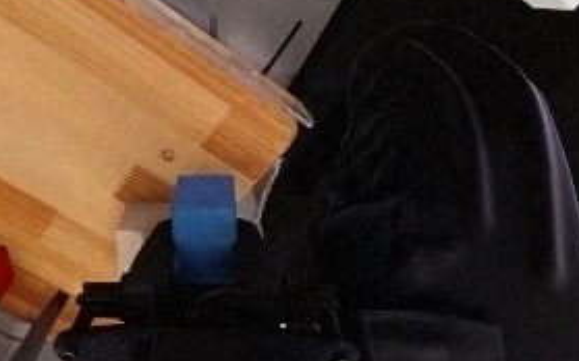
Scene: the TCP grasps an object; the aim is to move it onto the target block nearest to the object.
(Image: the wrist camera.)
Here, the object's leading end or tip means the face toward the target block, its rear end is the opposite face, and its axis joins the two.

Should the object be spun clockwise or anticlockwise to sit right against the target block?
clockwise
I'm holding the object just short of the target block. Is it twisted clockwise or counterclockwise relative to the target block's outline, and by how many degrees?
Counterclockwise, 6 degrees.
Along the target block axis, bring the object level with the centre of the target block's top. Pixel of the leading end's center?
[207, 223]
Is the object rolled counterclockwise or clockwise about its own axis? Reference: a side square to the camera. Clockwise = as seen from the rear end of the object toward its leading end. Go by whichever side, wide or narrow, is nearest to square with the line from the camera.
Counterclockwise
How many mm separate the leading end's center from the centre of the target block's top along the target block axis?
0.8 mm
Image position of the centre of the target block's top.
[141, 274]
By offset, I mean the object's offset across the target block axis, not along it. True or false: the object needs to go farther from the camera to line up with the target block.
True
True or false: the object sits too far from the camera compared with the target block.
False
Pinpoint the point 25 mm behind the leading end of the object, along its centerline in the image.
[205, 257]
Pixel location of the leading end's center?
[207, 224]
